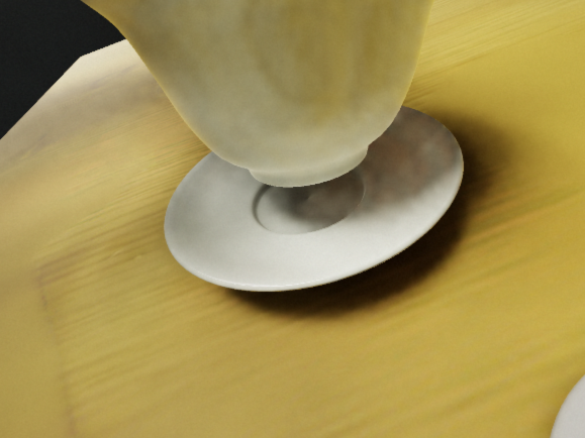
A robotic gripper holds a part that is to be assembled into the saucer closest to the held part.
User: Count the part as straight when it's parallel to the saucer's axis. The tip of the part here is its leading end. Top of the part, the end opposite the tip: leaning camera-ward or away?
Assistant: Away
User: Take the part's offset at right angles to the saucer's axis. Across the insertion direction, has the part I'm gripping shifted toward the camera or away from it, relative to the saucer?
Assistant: It has shifted away from the camera.
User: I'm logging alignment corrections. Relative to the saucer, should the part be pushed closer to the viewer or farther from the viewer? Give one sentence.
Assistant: It should be pushed closer to the viewer.
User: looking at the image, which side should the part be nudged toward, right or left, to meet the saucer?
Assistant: left
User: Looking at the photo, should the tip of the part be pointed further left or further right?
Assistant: It should be pointed further right.
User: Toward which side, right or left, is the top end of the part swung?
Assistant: right
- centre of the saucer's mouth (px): (301, 170)
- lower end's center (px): (307, 158)
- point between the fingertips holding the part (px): (201, 57)
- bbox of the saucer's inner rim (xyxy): [175, 105, 449, 276]
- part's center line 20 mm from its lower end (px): (295, 91)
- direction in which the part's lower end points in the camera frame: [0.19, 0.78, 0.59]
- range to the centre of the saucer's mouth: 10.9 cm
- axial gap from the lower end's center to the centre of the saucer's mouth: 2.6 mm
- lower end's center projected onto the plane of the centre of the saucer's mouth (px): (309, 165)
